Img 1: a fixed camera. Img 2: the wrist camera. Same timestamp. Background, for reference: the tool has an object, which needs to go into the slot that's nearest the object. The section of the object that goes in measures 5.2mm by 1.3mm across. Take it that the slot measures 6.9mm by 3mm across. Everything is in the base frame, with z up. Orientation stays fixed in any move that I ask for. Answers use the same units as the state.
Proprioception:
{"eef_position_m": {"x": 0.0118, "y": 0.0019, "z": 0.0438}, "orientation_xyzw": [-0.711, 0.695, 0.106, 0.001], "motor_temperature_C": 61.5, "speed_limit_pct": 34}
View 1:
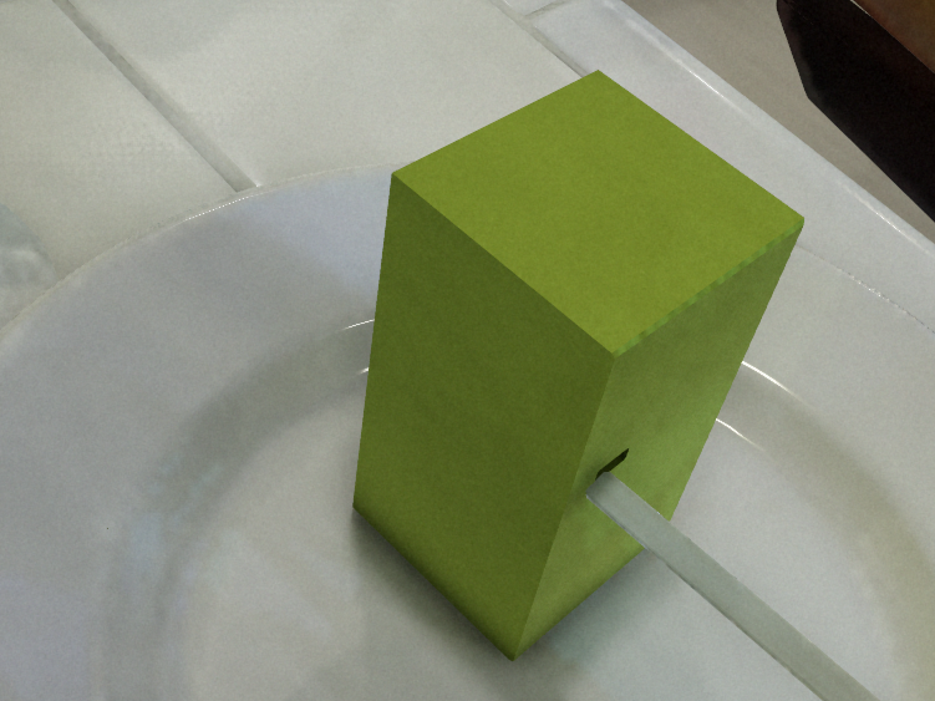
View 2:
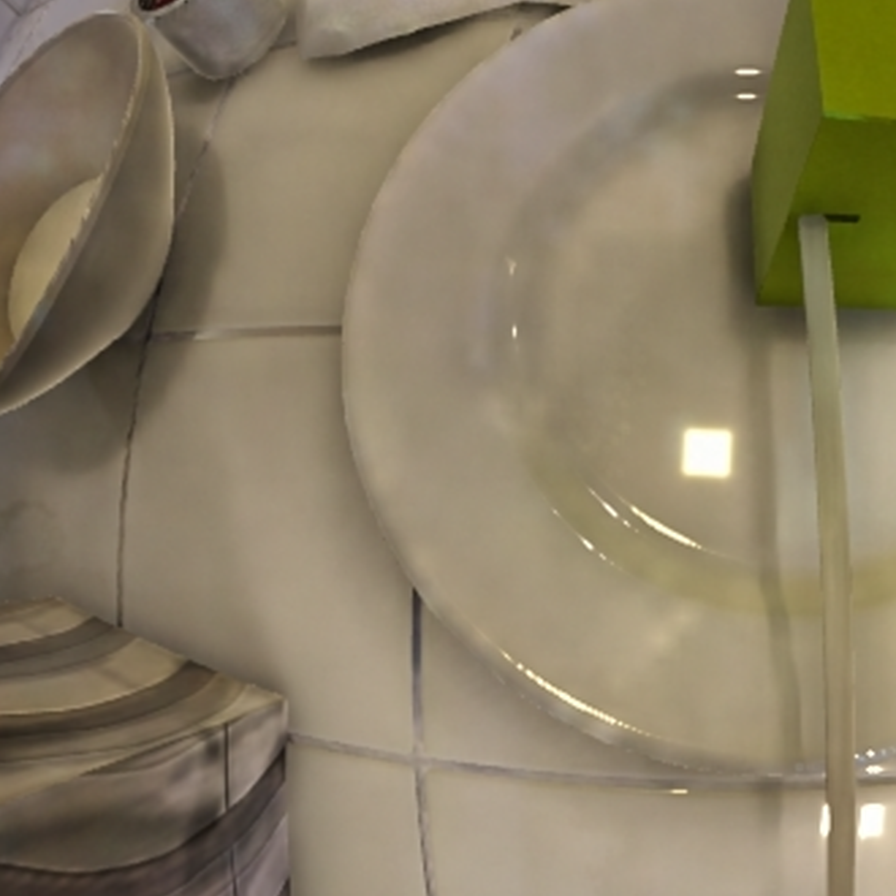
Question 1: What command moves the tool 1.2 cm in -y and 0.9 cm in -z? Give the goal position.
{"x": 0.0118, "y": -0.0101, "z": 0.0348}
